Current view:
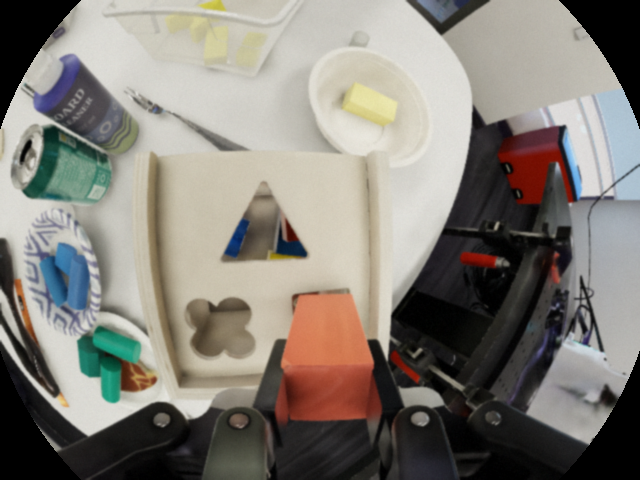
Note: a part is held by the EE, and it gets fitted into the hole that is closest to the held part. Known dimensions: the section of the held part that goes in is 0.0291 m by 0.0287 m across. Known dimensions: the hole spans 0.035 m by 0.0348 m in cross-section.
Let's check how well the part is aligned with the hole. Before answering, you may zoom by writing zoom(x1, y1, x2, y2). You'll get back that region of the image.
zoom(220, 200, 450, 430)
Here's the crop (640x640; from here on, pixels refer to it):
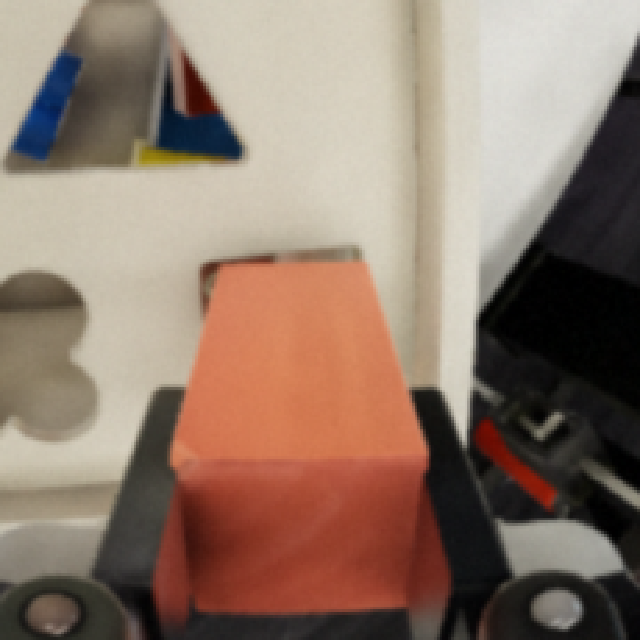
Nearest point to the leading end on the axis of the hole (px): (297,345)
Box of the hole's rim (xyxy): [199, 243, 361, 414]
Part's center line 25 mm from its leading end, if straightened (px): (343,380)
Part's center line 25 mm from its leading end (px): (298,395)
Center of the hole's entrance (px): (285,331)
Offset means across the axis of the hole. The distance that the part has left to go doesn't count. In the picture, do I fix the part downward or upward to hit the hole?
Fix it downward in the picture.
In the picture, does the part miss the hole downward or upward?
It misses upward in the picture.
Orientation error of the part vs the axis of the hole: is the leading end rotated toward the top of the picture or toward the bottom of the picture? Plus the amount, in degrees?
5 degrees up
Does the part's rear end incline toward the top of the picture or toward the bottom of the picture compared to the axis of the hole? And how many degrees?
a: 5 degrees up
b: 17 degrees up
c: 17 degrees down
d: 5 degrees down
d
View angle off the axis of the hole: 28 degrees
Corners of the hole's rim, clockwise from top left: (199,262), (361,243), (360,388), (210,414)
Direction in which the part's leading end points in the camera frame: [0.01, -0.15, 0.99]
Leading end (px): (295,327)
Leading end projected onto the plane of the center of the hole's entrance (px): (284,313)
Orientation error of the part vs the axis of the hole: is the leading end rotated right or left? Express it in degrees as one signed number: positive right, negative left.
17
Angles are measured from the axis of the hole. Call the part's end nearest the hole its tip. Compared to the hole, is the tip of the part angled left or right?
Right.
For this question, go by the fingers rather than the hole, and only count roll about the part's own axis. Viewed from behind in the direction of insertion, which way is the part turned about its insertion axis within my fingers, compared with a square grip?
Anticlockwise
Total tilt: 18 degrees
